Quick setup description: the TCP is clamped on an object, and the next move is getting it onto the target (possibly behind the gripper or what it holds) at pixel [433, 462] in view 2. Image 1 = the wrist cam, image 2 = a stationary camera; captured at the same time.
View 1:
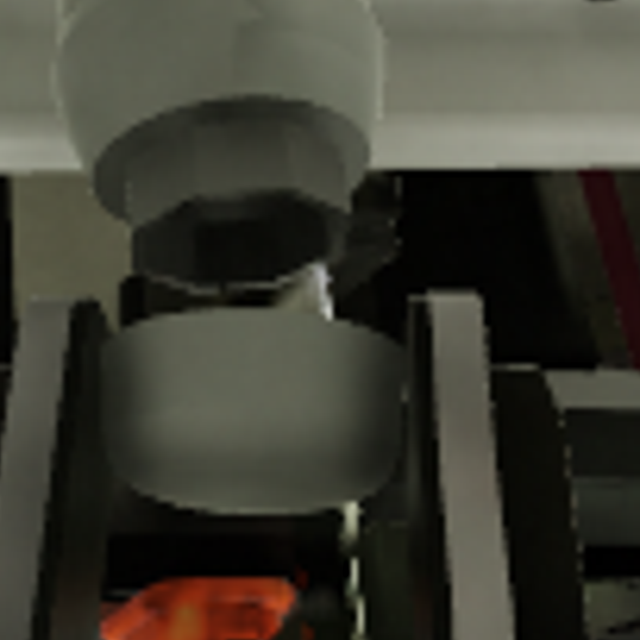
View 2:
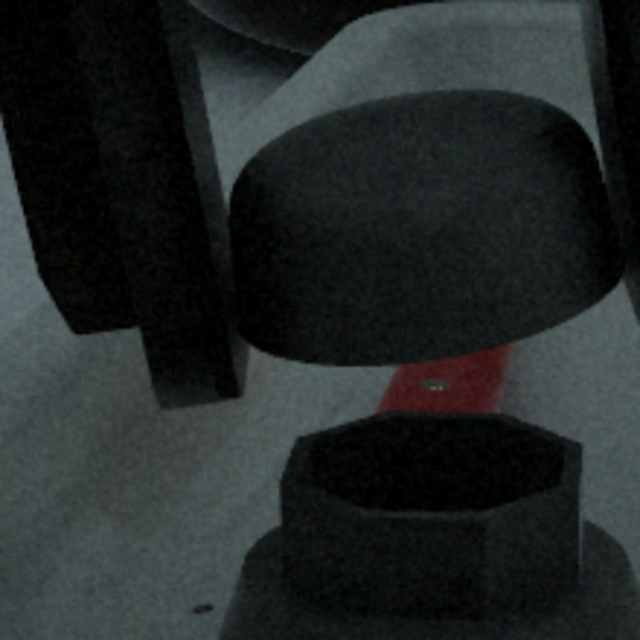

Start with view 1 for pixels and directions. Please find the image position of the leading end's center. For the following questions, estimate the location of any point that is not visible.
[253, 363]
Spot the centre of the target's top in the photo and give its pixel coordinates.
[240, 244]
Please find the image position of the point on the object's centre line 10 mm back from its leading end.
[251, 462]
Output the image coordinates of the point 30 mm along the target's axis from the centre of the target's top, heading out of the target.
[275, 524]
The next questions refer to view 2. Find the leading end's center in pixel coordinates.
[428, 285]
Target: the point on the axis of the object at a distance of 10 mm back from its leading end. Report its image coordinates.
[408, 166]
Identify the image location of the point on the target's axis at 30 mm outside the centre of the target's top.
[427, 95]
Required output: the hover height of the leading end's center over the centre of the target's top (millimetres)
14 mm
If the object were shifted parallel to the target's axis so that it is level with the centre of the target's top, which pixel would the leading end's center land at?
[431, 455]
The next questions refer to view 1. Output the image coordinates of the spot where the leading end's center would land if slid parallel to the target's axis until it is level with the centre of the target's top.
[238, 237]
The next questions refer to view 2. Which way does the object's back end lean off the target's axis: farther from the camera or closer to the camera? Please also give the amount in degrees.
closer, 3°
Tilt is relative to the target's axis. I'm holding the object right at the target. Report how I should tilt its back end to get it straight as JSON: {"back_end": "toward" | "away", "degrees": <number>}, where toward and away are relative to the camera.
{"back_end": "away", "degrees": 3}
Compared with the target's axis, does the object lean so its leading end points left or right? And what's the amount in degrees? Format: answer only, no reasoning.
right, 8°
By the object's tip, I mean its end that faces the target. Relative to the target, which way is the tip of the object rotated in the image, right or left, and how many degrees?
Right, 8 degrees
